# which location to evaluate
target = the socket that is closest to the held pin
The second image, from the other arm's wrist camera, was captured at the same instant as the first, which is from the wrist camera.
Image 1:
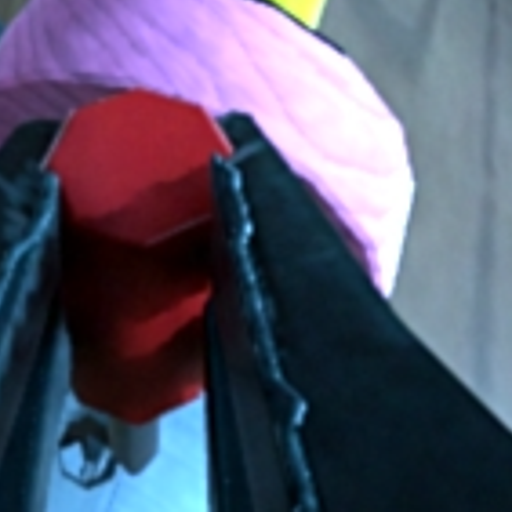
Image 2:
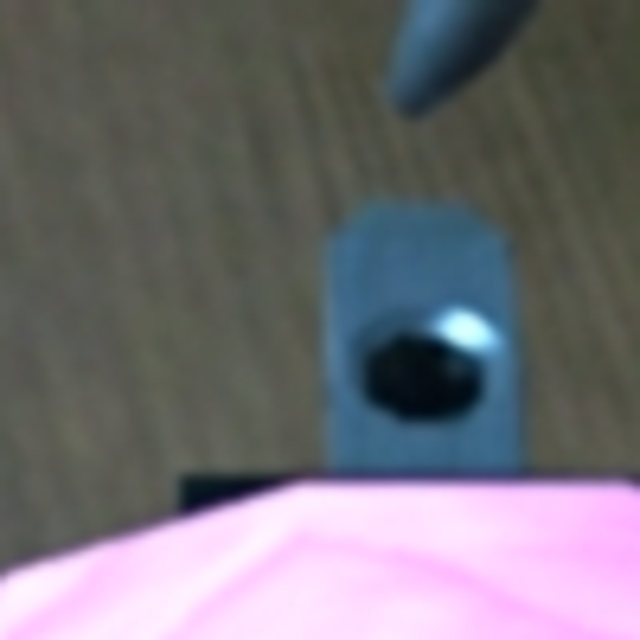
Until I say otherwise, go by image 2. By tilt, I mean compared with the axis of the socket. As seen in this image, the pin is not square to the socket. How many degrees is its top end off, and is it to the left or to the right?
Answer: 28.5 degrees, to the right
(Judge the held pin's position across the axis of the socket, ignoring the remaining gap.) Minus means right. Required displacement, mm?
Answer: -1.5 mm
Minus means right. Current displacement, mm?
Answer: 1.5 mm
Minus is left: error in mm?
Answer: -1.5 mm
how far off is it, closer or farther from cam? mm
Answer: farther, 4.0 mm
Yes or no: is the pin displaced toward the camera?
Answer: No
